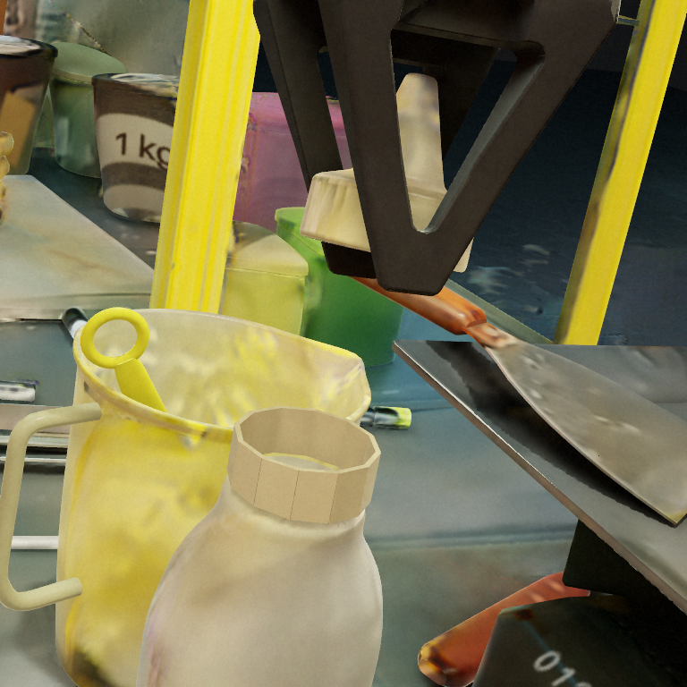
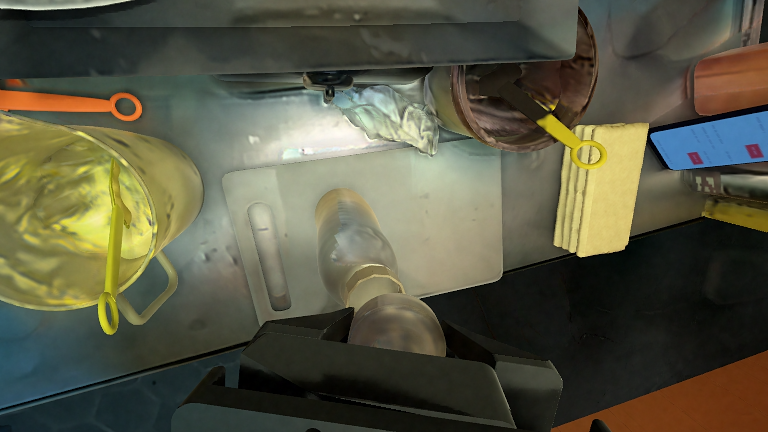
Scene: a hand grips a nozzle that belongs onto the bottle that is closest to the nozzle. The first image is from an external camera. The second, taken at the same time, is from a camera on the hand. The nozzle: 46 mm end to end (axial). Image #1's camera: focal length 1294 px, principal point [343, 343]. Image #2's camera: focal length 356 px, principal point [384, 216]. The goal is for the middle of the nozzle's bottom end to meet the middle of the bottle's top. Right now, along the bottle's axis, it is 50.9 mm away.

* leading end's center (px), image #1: [381, 256]
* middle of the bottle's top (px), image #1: [307, 438]
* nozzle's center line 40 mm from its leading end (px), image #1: [413, 99]
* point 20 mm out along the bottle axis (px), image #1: [320, 368]
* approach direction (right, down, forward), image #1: [-0.18, 0.92, 0.35]
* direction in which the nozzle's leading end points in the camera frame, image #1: [-0.19, 0.98, 0.07]
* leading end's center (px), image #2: [395, 333]
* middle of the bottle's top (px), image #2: [376, 302]
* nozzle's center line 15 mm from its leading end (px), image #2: [394, 349]
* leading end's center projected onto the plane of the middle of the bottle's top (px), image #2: [375, 286]
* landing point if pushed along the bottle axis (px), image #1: [346, 436]
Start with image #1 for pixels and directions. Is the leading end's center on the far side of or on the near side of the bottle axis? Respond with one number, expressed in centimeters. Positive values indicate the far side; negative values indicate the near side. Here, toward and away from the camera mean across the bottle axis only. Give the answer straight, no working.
+0.53
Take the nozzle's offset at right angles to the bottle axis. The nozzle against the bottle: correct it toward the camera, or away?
toward the camera
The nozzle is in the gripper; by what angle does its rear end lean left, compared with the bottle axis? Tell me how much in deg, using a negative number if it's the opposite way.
-0.3
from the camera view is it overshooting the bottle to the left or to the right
to the right
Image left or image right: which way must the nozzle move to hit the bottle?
Image left
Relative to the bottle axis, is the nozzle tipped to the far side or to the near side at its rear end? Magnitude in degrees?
far side, 16.6 deg
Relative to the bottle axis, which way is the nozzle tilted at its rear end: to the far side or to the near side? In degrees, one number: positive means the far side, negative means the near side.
+16.6
